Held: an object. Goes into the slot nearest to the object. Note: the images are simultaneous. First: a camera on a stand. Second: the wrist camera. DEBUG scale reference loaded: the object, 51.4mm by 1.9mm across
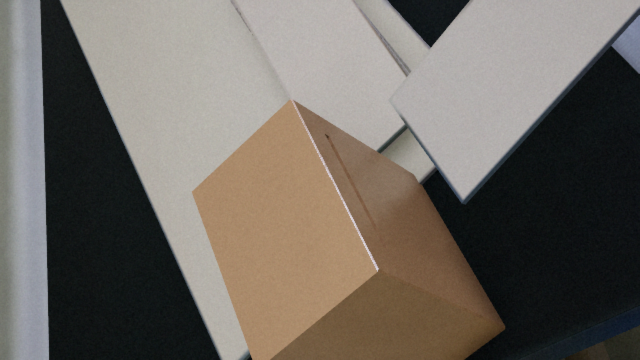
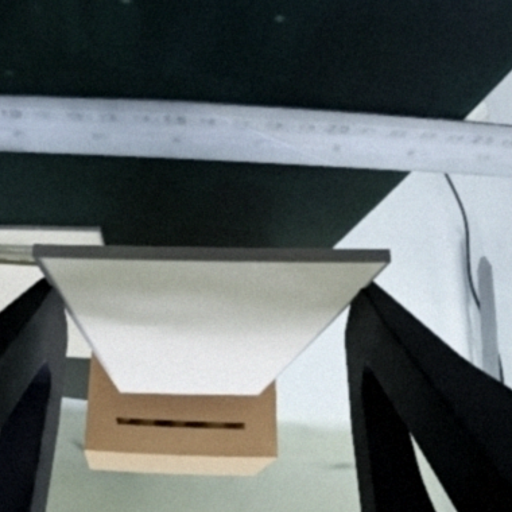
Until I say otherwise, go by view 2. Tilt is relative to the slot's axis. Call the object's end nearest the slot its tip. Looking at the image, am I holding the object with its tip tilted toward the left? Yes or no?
No
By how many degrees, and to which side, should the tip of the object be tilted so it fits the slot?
4° to the left
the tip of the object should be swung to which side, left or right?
left
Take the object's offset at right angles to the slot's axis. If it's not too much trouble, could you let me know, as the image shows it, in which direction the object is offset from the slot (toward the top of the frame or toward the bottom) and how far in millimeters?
Toward the top of the frame, 7.1 mm
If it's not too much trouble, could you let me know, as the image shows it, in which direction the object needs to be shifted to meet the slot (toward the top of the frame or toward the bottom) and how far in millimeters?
Toward the bottom of the frame, 7.1 mm
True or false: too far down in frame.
False
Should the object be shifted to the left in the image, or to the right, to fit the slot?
It should be shifted to the left.
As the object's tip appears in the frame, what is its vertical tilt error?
Tip tilted up
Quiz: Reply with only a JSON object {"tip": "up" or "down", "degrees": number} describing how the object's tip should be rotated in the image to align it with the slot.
{"tip": "down", "degrees": 8}
